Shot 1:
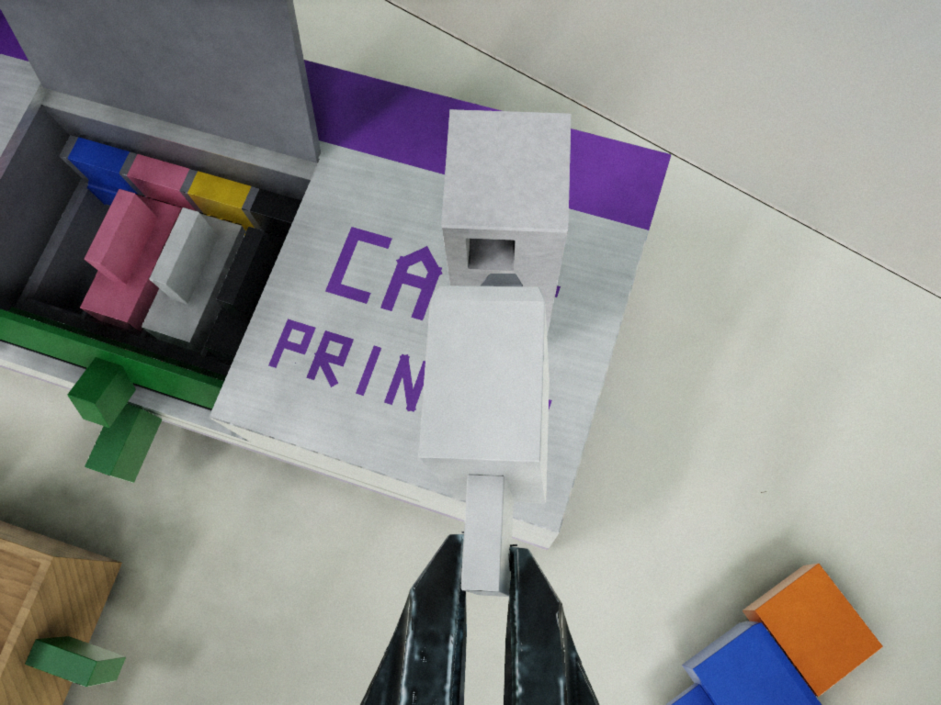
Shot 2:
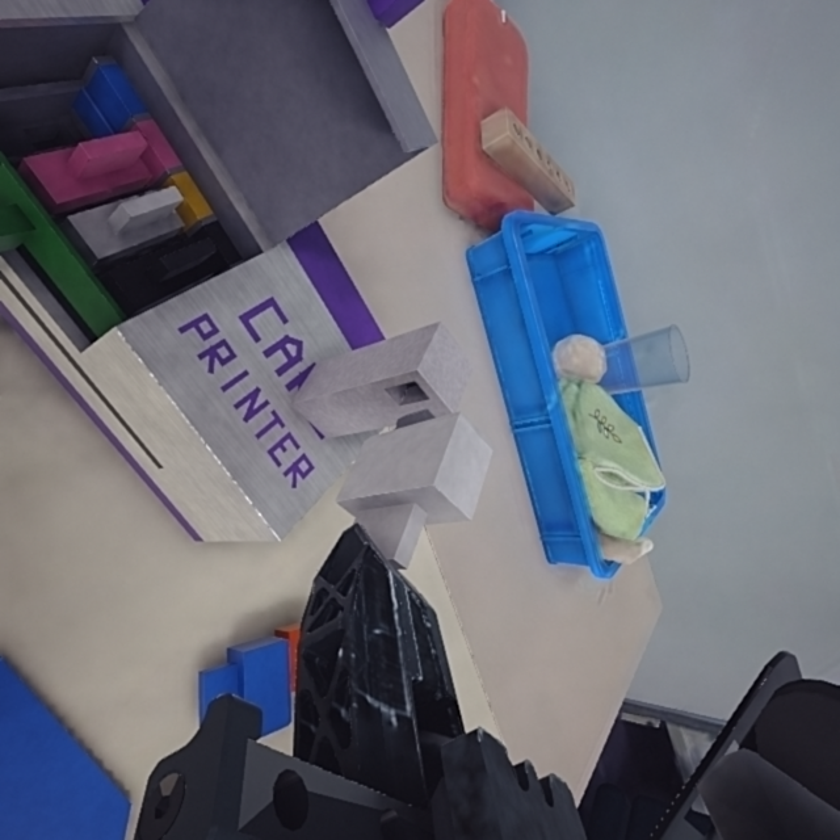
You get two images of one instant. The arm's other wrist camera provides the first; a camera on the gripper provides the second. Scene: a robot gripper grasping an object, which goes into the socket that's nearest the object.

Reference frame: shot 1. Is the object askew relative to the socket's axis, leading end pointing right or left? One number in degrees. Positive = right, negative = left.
-0.1
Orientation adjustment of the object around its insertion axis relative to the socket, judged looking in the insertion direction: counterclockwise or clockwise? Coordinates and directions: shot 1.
clockwise
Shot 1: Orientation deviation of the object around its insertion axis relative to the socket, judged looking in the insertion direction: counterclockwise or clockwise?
counterclockwise
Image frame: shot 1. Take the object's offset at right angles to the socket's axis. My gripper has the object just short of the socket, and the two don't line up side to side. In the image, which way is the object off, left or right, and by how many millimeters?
Right, 3.2 mm
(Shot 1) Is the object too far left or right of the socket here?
right
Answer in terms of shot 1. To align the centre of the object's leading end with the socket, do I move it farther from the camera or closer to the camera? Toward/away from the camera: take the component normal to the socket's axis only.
Farther
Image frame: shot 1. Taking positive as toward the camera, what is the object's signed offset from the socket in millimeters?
+8.9 mm
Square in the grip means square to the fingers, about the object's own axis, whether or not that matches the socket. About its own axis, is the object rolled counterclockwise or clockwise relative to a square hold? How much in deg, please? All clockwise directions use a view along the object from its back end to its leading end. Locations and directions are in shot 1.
Counterclockwise, 5.2 degrees
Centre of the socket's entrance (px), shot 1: [490, 255]
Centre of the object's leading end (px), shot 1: [504, 284]
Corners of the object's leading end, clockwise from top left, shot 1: [485, 271], [519, 271], [522, 296], [490, 295]
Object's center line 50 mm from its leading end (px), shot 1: [492, 542]
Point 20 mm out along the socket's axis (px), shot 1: [485, 345]
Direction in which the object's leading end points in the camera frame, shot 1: [0.06, -0.95, 0.31]
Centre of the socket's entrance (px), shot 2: [406, 394]
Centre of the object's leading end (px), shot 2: [420, 415]
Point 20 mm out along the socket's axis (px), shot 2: [387, 434]
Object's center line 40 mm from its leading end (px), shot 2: [380, 510]
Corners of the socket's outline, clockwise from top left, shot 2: [383, 388], [415, 380], [430, 399], [399, 406]
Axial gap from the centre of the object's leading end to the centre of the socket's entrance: 9.9 mm
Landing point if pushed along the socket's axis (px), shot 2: [429, 395]
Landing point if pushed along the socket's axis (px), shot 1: [506, 238]
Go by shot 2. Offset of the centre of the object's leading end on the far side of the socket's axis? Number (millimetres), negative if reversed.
-5.0
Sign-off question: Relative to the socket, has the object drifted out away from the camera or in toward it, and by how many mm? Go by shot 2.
In toward the camera, 5.0 mm
